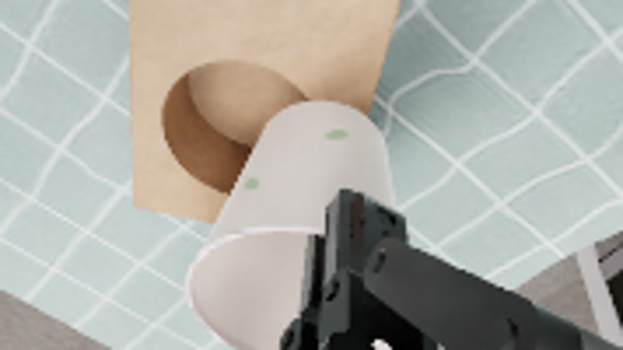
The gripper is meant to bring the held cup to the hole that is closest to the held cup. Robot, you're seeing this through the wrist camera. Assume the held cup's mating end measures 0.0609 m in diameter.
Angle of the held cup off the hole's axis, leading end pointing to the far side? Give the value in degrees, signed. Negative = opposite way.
-4
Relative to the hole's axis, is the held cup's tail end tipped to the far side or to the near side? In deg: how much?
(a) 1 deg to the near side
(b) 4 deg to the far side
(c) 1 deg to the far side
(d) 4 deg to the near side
b
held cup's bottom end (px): (323, 151)
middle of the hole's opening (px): (242, 135)
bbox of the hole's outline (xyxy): [161, 60, 322, 198]
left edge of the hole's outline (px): (161, 112)
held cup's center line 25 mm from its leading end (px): (317, 193)
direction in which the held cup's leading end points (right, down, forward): [0.09, -0.71, 0.70]
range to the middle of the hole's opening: 25.5 cm
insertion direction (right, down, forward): [0.09, -0.65, 0.76]
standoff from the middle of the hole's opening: 2 mm
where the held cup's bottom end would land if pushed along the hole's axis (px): (324, 148)
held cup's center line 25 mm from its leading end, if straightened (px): (316, 189)
